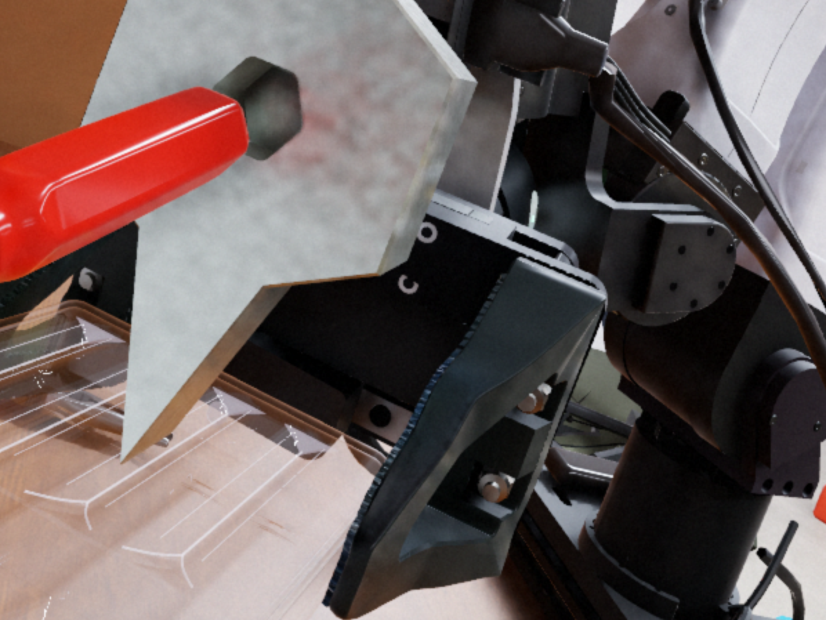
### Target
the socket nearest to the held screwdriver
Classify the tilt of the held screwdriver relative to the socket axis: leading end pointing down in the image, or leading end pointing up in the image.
Up
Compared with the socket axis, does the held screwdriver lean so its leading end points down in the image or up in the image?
Up
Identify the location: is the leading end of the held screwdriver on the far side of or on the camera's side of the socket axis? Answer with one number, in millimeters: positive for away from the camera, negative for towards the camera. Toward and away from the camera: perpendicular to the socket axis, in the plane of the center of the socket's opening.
1.1
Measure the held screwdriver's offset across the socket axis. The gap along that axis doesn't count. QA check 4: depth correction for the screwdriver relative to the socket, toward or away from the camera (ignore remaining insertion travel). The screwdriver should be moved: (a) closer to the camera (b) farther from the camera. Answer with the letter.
a
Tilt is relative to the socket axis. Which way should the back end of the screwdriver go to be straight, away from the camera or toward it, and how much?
Toward the camera, 4 degrees.
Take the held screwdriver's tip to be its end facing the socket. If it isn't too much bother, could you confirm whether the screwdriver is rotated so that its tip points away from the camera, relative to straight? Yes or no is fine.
No
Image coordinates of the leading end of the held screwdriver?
[217, 127]
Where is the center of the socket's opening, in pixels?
[256, 108]
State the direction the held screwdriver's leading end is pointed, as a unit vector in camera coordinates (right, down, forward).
[0.28, -0.18, 0.94]
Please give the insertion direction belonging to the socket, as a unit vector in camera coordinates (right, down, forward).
[0.22, 0.03, 0.98]
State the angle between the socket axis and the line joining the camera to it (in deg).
23 deg
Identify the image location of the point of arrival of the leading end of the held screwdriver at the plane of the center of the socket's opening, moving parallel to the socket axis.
[248, 126]
